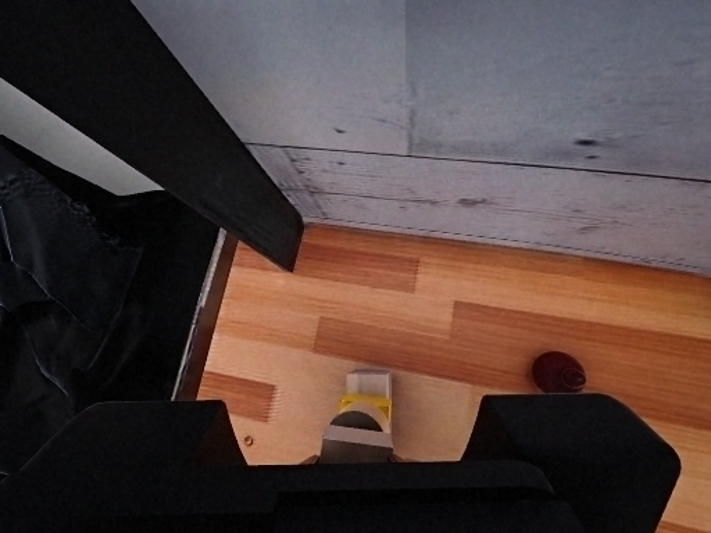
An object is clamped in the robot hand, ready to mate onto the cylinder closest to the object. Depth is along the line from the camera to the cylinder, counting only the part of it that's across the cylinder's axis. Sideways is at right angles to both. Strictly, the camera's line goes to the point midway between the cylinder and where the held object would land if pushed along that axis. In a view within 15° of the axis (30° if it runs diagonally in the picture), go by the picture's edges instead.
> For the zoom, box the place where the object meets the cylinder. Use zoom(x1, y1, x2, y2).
zoom(300, 370, 450, 520)
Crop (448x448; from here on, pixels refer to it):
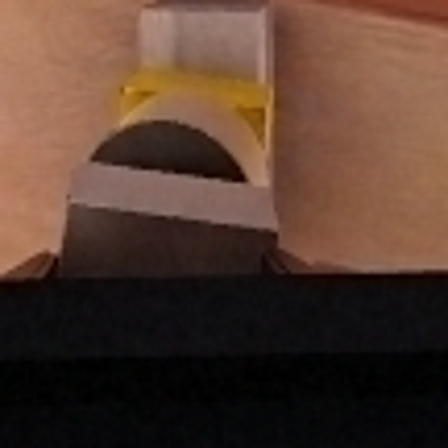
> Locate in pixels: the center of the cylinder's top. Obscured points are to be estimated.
x=162, y=220
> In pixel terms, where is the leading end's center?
x=158, y=271
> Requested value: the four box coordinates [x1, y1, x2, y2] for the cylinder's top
[68, 117, 258, 327]
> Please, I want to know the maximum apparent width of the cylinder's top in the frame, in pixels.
211
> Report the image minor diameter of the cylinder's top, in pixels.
188
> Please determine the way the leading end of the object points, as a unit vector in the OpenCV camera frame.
[-0.02, 0.06, 1.00]
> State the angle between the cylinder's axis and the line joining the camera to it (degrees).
17
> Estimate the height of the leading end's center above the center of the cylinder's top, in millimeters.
8.0
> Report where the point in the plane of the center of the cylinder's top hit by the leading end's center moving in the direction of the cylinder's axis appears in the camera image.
x=165, y=254
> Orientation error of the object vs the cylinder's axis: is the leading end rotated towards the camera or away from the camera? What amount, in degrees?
4 deg towards
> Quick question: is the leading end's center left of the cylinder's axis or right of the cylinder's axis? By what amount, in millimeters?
2.8 mm right
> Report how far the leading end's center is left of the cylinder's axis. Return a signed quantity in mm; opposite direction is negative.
-2.8
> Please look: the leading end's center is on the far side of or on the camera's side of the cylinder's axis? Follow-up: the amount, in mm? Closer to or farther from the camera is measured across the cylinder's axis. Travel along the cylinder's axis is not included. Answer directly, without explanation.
4.1 mm to the far side
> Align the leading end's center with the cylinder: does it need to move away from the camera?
no
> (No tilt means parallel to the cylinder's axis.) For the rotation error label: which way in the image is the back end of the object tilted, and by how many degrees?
Right, 13°
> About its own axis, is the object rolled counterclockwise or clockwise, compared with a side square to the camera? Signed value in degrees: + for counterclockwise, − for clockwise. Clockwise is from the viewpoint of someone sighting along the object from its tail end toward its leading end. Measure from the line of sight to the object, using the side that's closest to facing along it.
-10
